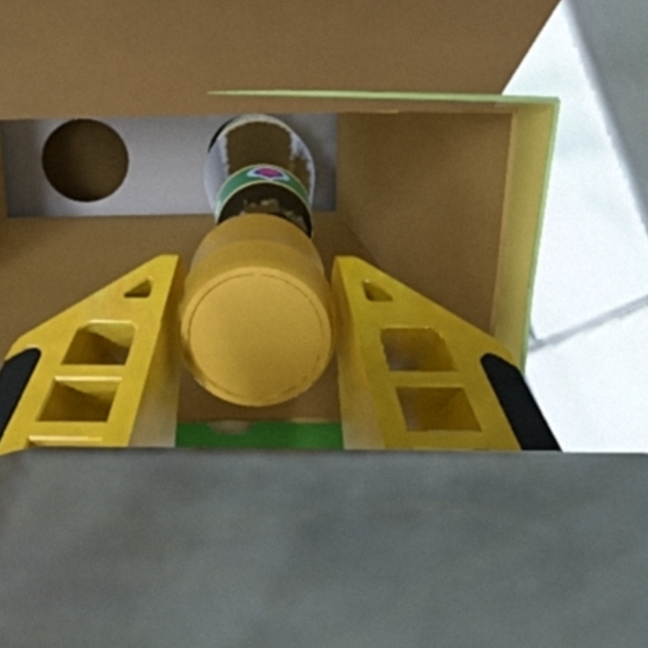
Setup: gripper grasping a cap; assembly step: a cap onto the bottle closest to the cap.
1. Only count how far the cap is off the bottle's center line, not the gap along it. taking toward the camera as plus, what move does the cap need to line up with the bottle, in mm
-3 mm
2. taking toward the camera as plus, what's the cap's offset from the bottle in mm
+3 mm
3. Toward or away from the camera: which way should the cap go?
Away from the camera
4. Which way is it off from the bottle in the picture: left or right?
Left
